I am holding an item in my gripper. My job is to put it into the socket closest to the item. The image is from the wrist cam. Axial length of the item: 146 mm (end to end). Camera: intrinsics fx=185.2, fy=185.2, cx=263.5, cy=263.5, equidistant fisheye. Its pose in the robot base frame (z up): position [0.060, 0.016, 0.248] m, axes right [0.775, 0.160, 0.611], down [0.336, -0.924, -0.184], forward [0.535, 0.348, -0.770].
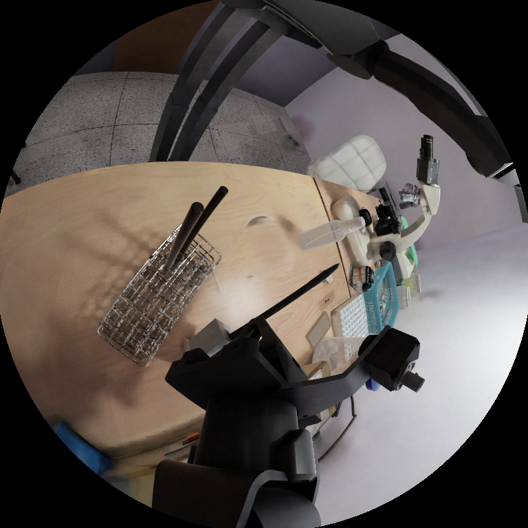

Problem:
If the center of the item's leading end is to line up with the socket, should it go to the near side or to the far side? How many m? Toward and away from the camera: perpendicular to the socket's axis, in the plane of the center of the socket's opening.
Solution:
Unclear from this view: somewhere between 0.0000 m and 0.0160 m to the far side. I'd look again from closer, or from another side.
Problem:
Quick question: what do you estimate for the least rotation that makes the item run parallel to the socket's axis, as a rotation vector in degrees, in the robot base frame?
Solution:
[-4, -2, 6]
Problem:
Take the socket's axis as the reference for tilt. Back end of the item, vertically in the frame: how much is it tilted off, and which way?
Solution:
8°, down
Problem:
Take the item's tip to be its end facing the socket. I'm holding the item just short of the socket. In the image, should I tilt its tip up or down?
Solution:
Down
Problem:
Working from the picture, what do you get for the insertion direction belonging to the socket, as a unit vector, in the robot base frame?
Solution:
[-0.40, -0.75, -0.52]
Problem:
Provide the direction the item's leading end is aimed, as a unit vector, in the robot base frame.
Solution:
[-0.50, -0.66, -0.56]
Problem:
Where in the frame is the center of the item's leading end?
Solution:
[230, 337]
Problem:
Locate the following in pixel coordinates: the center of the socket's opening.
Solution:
[227, 333]
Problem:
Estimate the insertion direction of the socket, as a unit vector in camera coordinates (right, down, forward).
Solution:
[-0.75, 0.65, -0.07]
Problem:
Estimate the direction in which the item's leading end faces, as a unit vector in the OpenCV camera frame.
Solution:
[-0.83, 0.55, -0.06]
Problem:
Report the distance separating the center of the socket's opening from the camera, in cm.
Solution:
21.5 cm
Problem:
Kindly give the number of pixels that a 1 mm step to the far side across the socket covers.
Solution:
0.3
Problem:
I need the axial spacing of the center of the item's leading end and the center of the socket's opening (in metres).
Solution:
0.0010 m
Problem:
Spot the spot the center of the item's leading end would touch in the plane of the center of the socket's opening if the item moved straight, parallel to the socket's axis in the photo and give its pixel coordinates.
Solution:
[229, 338]
